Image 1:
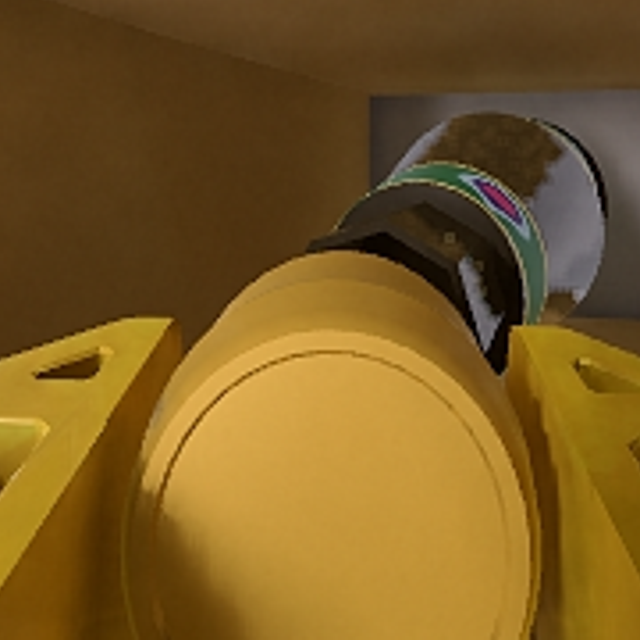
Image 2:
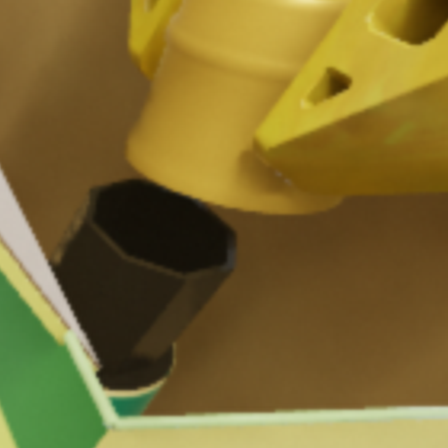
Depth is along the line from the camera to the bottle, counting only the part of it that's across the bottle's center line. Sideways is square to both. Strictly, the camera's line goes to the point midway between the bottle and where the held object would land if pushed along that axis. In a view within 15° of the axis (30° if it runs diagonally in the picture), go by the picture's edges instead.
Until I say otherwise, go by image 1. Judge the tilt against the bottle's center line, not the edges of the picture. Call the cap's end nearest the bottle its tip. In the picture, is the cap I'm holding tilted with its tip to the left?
Yes
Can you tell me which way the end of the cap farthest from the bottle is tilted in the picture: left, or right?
Right
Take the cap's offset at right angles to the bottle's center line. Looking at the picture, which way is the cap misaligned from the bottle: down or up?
Down
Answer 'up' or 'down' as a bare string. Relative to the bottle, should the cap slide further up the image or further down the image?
up
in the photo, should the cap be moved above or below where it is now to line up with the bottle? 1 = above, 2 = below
1
